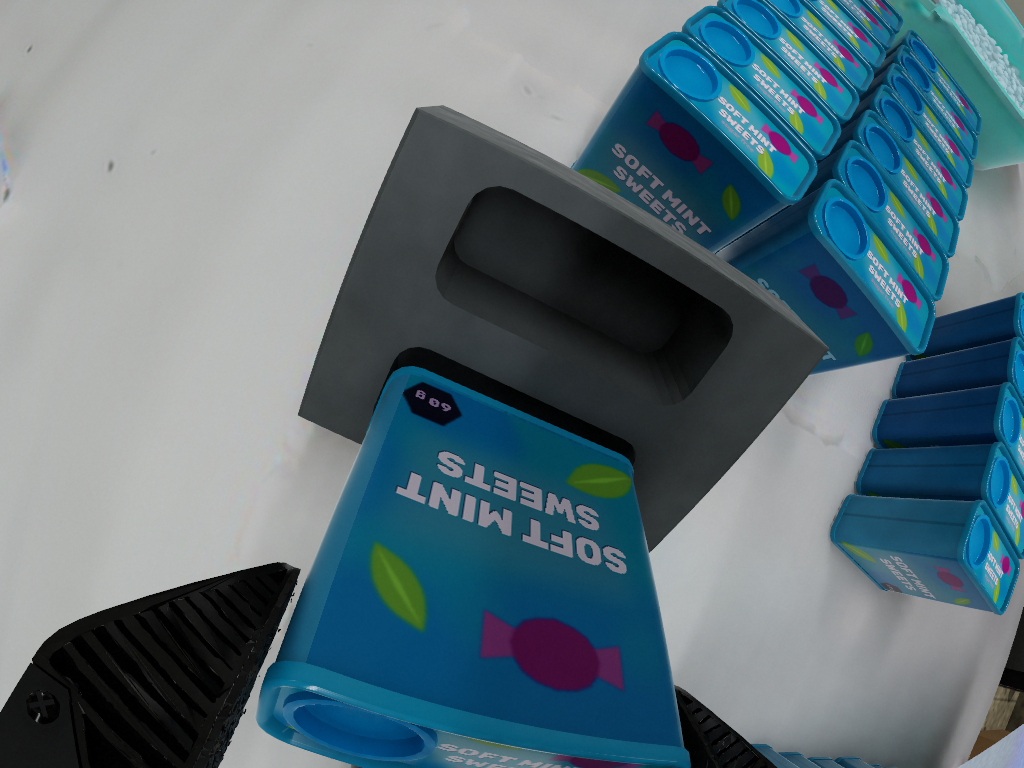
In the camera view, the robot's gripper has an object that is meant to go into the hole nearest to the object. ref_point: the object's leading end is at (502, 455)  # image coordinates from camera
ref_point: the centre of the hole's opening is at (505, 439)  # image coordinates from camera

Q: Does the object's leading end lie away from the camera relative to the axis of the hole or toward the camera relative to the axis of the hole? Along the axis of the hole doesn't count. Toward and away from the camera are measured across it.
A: Away

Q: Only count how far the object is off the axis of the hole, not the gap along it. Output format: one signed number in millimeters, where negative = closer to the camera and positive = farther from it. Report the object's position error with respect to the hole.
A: 2

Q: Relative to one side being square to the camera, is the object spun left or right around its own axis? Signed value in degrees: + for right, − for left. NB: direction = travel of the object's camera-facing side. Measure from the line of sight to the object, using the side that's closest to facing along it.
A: 22.1

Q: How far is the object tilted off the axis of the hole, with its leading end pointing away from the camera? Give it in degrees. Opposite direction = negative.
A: 0.5

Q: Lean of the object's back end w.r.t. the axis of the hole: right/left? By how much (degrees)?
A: Right, 0.5°

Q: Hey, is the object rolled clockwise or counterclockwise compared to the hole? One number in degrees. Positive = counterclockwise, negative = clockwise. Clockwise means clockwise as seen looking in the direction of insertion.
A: 1.0

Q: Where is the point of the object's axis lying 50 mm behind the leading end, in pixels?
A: (492, 578)

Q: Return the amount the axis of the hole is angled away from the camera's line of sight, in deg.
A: 36.8°

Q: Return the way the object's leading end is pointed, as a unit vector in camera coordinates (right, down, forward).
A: [0.03, -0.50, 0.86]

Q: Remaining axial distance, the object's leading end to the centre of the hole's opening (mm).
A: 6 mm

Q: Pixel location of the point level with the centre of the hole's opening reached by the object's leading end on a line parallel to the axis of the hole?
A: (503, 443)

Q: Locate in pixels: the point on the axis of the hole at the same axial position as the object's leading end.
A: (504, 450)

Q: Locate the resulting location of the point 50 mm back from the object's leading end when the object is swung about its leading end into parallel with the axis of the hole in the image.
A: (490, 579)
